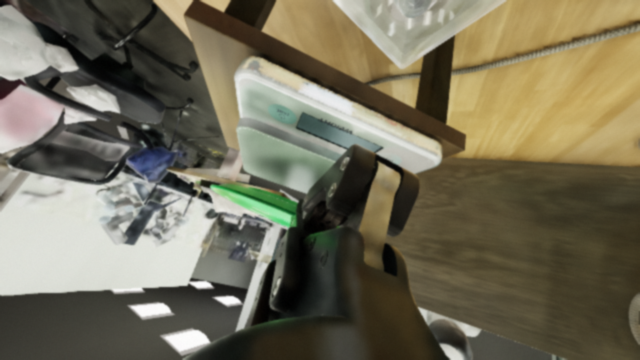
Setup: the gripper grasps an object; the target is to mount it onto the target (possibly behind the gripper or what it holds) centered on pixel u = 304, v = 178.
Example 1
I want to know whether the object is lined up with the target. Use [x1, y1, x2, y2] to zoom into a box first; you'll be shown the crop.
[140, 30, 450, 340]
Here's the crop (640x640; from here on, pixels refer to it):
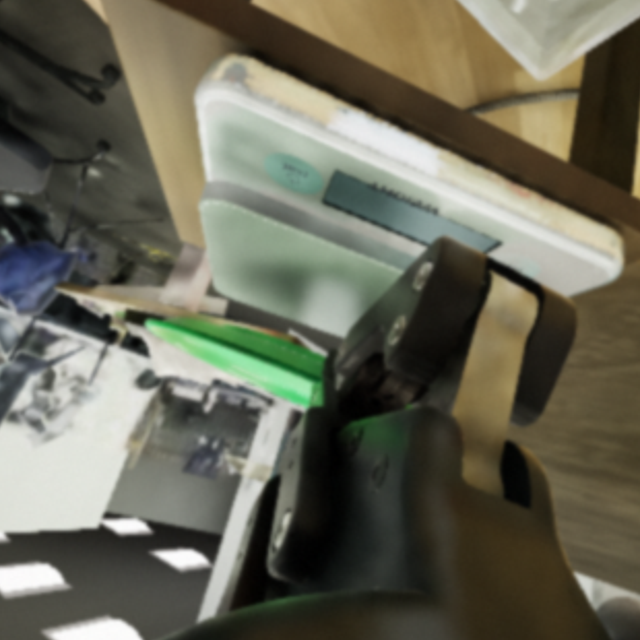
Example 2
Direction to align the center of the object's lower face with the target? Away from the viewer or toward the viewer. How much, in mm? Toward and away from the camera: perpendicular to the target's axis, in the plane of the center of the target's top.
Unclear from this view: somewhere between 19.0 mm toward and 1.0 mm toward. I'd look again from closer, or from another side.
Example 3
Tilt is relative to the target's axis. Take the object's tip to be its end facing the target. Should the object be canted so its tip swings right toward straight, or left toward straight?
Left
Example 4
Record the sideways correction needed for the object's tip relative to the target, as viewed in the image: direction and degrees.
Left, 6.2°
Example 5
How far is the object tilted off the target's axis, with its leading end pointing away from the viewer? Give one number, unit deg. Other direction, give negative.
0.0
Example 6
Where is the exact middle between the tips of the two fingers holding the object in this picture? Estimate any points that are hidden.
(343, 376)
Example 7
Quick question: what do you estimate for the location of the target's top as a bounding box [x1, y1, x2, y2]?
[193, 190, 538, 361]
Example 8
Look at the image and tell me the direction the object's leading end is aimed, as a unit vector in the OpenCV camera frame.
[0.37, -0.88, 0.31]
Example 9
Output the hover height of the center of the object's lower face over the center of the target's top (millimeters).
39.0
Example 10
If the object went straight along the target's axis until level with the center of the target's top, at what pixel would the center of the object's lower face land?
(337, 308)
